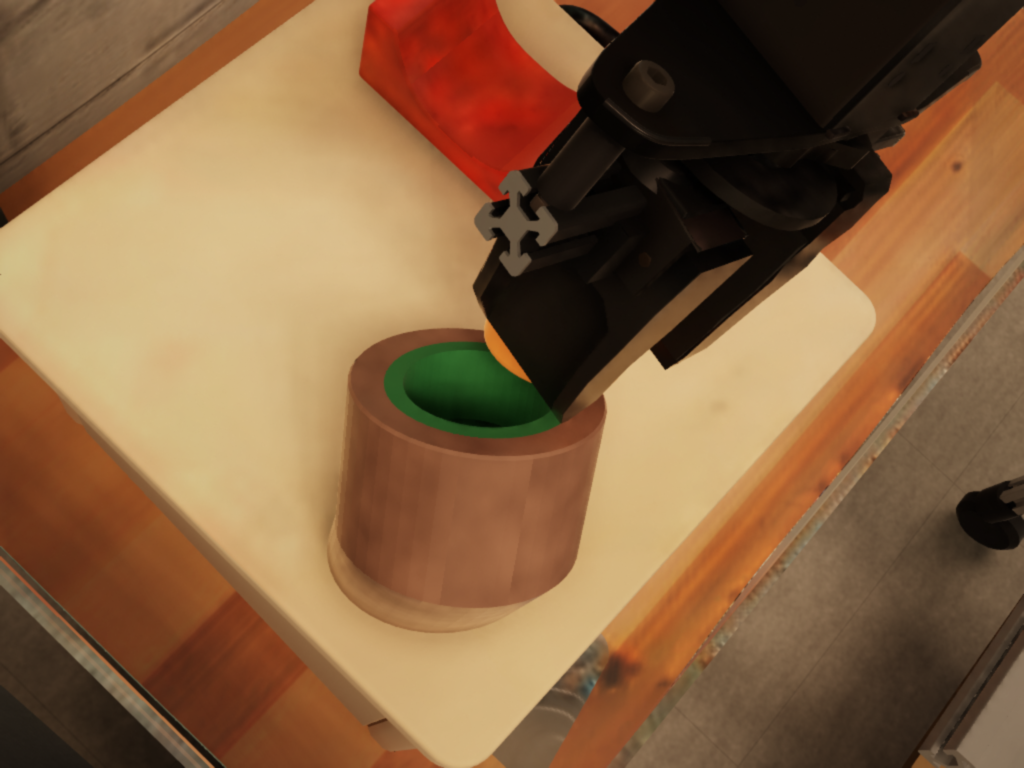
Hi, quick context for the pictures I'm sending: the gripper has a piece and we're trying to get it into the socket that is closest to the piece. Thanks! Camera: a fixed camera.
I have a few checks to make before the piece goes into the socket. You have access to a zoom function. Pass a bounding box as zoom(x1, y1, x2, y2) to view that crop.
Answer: zoom(280, 130, 770, 620)
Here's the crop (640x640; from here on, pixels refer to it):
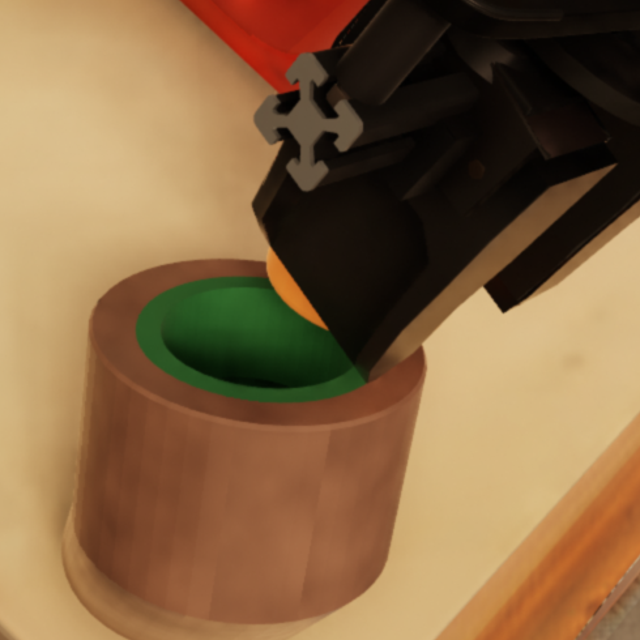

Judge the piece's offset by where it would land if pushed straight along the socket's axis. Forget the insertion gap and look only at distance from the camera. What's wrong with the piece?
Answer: Too far from the camera.

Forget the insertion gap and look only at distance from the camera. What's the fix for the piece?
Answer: Move it toward the camera.

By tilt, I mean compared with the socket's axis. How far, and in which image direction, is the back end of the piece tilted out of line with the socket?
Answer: 9° to the right

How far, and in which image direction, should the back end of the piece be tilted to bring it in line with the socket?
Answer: 9° to the left

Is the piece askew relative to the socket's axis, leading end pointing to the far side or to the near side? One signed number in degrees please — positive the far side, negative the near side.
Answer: 7

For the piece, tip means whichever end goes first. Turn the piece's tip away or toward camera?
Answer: toward

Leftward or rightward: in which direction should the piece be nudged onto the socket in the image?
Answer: Leftward

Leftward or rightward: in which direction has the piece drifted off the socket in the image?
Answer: Rightward

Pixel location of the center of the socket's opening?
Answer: (259, 335)

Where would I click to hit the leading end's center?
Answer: (354, 286)

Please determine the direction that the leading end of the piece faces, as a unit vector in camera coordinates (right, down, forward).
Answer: [-0.29, 0.77, 0.57]

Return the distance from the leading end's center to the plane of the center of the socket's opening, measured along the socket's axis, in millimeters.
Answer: 5.3 mm

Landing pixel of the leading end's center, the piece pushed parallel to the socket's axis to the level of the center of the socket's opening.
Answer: (348, 319)
